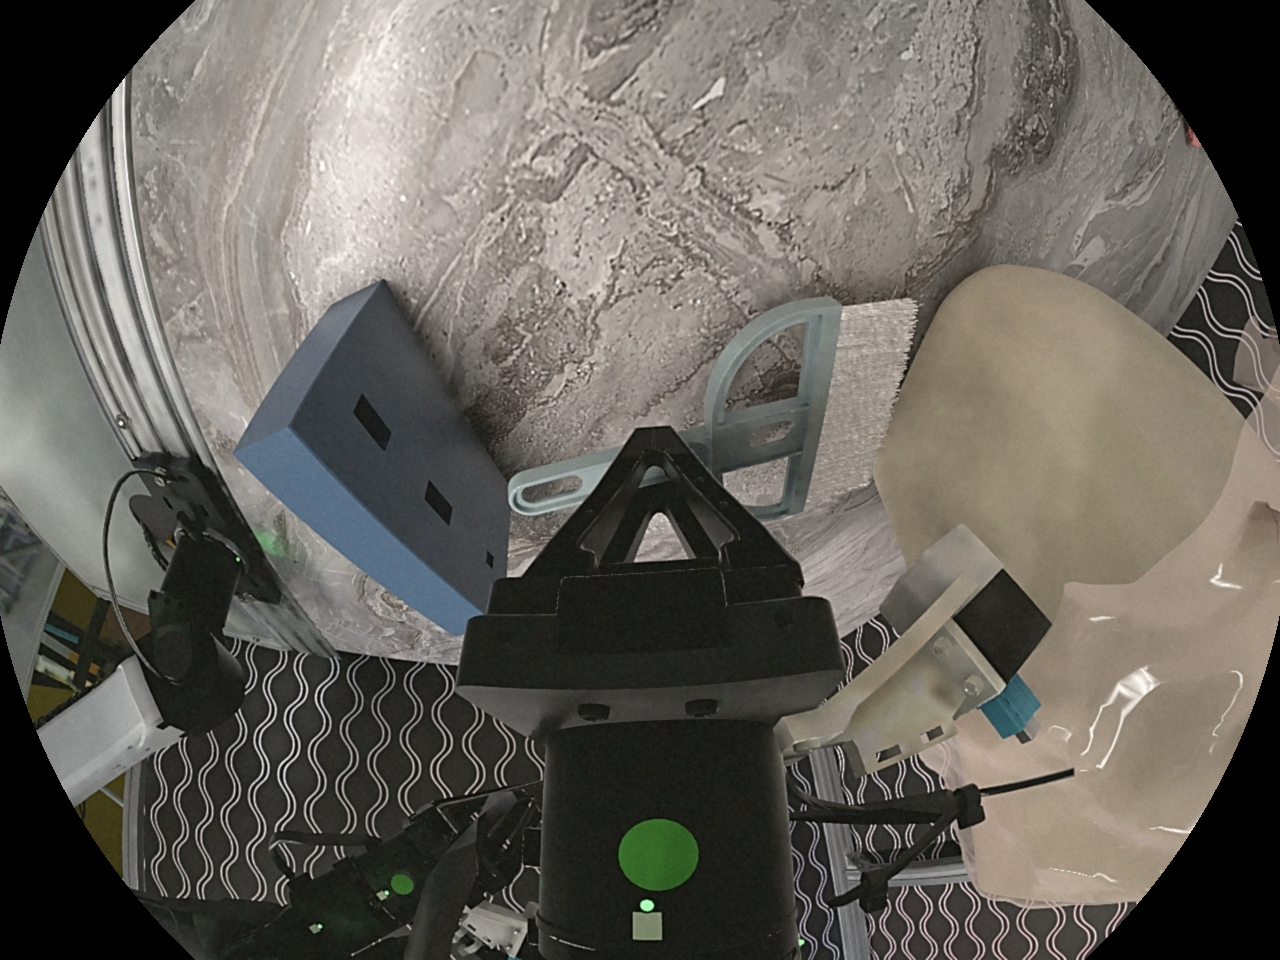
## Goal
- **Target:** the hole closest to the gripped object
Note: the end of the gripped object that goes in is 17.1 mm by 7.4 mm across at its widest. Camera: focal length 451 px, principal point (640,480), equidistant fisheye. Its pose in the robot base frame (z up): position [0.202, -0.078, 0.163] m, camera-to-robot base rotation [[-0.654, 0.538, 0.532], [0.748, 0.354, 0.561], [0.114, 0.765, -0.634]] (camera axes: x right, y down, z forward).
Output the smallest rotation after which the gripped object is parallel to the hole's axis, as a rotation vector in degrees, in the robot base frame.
[4, 5, 5]

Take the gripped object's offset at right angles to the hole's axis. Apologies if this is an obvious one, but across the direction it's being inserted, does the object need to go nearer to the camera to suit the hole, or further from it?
further

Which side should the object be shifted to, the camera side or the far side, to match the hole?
The far side, 3.6 mm.

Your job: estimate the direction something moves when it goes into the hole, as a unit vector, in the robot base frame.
[0.79, -0.61, 0.00]

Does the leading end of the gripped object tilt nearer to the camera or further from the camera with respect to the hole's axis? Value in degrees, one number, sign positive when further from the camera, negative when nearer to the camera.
-8

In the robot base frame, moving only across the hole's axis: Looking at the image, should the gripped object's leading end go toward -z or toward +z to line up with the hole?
-z

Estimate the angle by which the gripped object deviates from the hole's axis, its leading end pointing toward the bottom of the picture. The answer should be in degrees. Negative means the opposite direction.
+2

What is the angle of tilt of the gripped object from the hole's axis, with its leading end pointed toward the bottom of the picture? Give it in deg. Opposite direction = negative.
+2
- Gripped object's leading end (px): (509,498)
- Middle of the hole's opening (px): (439,503)
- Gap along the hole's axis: 31.8 mm
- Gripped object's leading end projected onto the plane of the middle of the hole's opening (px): (437,515)
